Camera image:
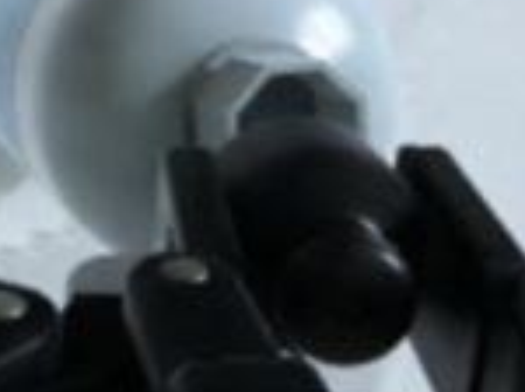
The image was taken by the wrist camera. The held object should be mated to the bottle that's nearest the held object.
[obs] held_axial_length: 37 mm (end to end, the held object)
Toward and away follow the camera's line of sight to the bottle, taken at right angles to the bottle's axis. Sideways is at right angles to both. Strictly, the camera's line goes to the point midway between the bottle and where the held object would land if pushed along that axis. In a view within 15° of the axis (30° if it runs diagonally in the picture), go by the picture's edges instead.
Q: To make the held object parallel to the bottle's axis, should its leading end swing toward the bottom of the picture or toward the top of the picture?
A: down
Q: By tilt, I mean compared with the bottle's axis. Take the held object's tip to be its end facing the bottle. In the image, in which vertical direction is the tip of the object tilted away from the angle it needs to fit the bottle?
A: Up
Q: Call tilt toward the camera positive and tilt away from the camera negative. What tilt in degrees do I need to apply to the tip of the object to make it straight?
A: +6.8°
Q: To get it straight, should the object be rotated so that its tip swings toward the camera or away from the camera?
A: Toward the camera
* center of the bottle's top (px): (298, 135)
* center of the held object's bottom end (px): (292, 208)
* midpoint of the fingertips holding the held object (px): (295, 209)
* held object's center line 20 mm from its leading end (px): (321, 258)
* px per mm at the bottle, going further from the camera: 6.5
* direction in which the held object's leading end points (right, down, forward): [0.02, -0.23, 0.97]
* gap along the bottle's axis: 7 mm
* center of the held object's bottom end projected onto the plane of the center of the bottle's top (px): (274, 199)
